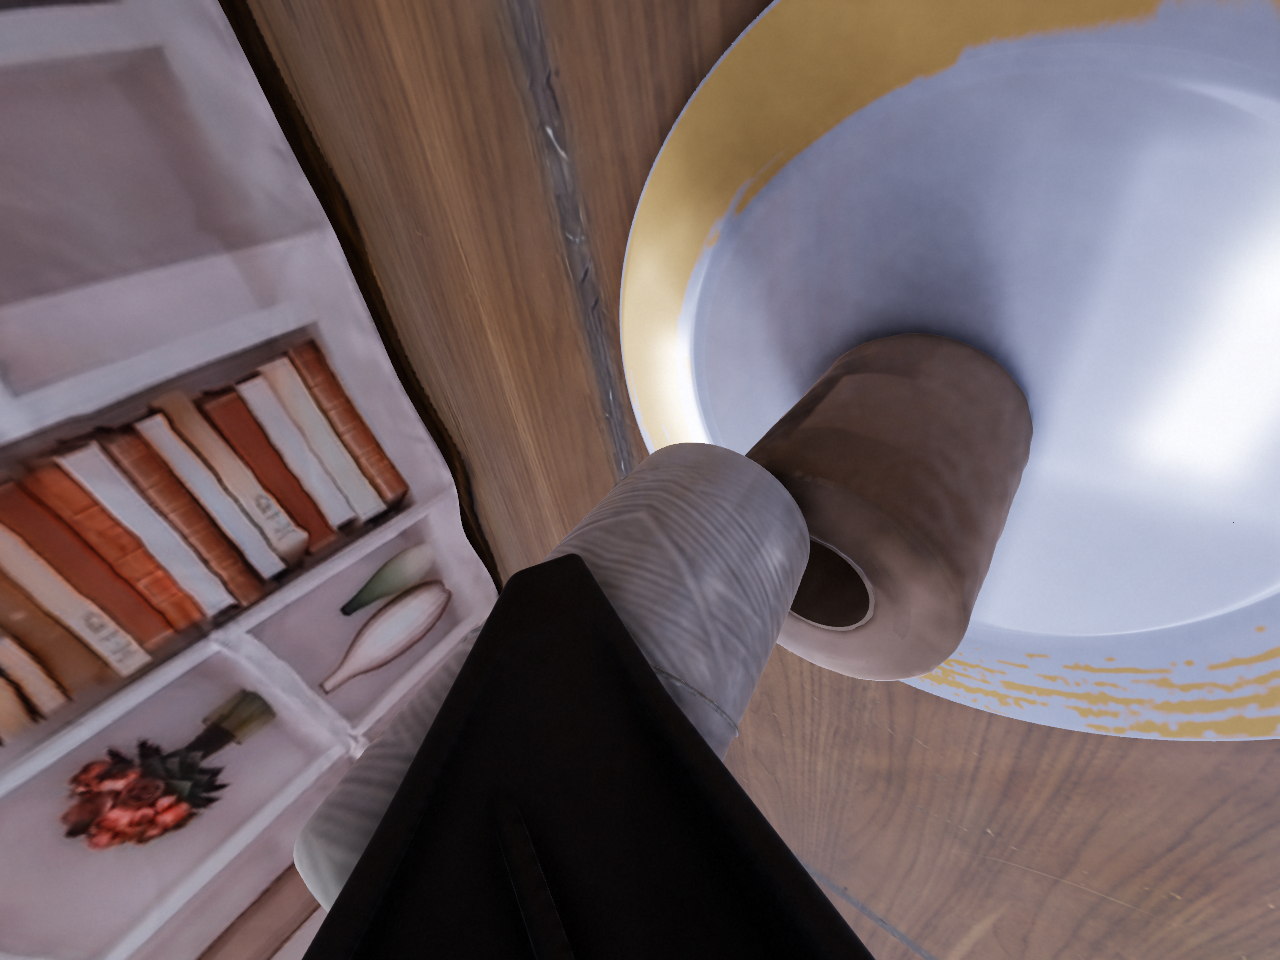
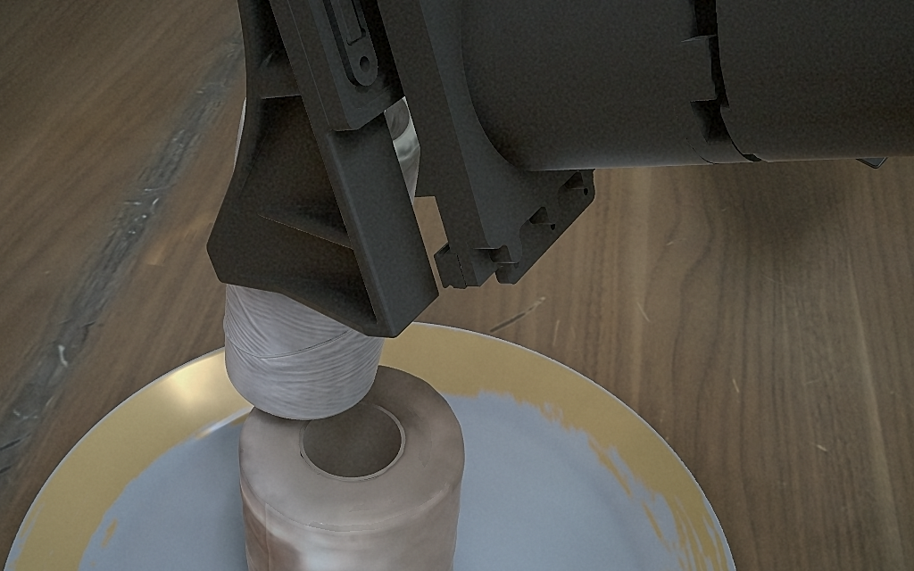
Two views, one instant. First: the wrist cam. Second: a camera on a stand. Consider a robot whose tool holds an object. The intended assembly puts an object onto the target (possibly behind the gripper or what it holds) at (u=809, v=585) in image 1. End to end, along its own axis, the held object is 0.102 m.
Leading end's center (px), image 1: x=719, y=516
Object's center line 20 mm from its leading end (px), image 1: x=684, y=568
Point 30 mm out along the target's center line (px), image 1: x=754, y=670
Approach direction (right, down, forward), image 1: [0.61, -0.55, 0.57]
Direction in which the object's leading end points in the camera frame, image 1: [0.52, -0.57, 0.64]
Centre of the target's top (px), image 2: x=353, y=437
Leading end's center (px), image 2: x=300, y=368
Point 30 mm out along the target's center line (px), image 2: x=354, y=369
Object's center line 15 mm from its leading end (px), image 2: x=304, y=336
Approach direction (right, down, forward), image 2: [-0.06, 0.76, 0.64]
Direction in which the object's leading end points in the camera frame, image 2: [-0.18, 0.74, 0.64]
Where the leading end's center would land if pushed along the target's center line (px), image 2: x=300, y=382
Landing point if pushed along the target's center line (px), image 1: x=732, y=502

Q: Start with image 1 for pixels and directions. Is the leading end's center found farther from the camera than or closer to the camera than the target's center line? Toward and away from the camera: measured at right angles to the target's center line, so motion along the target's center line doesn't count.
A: Closer

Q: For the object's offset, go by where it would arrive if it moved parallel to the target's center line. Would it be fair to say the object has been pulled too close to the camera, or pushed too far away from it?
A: pulled

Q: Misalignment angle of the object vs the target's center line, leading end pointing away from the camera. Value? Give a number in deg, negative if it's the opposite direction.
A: 3

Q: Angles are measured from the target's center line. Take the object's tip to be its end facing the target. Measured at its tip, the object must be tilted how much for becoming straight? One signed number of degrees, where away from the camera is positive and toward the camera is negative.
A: -3°

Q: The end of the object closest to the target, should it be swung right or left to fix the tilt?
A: It should be swung right.

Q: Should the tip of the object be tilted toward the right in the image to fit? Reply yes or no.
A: yes

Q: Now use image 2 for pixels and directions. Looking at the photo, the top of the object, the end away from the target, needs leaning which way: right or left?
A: left

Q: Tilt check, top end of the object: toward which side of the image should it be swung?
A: Left
